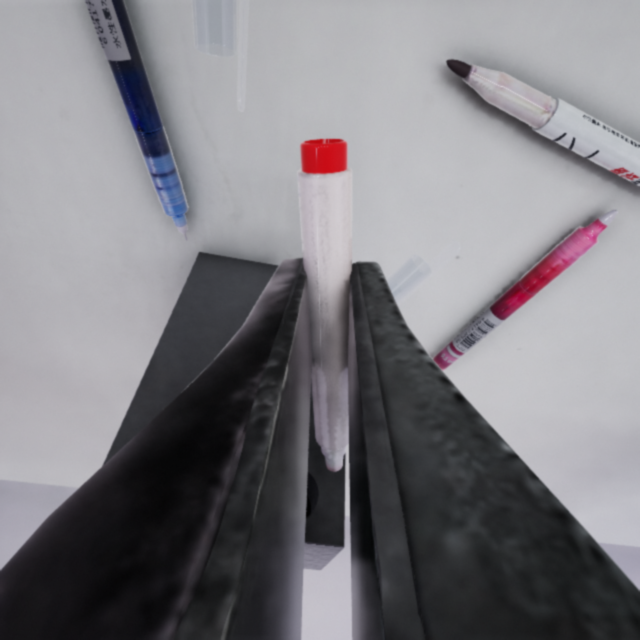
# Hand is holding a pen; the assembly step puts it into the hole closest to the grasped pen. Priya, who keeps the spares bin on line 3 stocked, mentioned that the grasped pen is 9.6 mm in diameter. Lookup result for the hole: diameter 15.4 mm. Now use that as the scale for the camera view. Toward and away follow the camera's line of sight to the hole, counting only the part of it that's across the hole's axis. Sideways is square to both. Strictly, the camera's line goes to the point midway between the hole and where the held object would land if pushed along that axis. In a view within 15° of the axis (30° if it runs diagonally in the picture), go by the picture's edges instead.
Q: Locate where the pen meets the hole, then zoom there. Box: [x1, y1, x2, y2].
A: [220, 330, 440, 550]
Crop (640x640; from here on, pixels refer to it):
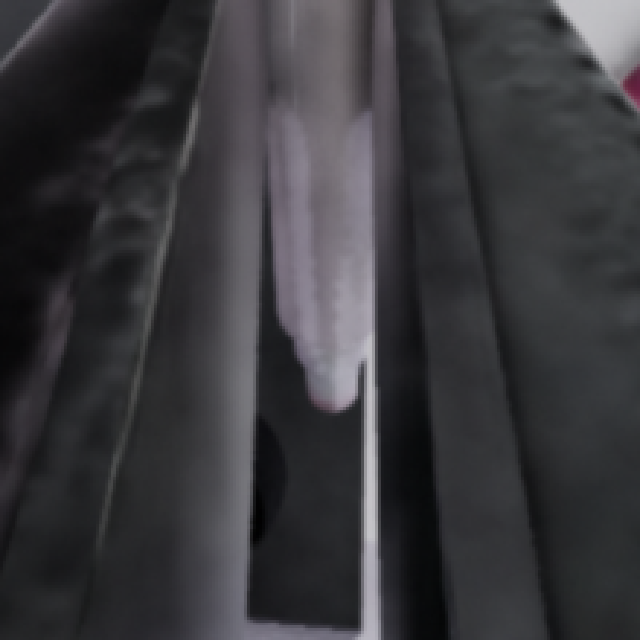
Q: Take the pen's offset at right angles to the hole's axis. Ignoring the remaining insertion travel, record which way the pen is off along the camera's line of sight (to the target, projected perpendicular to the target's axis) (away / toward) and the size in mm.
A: Away, 8 mm
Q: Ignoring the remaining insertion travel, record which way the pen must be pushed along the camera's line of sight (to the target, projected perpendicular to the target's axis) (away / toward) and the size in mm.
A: Toward, 8 mm
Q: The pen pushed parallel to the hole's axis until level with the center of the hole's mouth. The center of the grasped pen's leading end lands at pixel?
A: (310, 438)
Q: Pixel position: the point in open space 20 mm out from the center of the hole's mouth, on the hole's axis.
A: (238, 400)
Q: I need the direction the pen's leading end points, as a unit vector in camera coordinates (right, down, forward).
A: [0.04, 0.85, 0.52]
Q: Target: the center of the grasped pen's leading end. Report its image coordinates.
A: (332, 398)
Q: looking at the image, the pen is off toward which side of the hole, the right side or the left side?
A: the right side
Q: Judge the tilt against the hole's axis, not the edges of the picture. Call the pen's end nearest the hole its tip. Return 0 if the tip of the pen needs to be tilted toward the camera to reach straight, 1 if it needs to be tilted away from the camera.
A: 1
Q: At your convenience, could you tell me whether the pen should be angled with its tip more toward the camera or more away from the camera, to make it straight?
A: Away
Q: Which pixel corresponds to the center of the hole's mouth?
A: (211, 473)
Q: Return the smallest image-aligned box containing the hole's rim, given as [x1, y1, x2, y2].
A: [135, 397, 287, 557]
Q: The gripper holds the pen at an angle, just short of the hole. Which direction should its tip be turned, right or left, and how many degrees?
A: Left, 18 degrees
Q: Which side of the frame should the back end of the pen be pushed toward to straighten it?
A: Right
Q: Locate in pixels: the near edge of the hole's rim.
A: (175, 548)
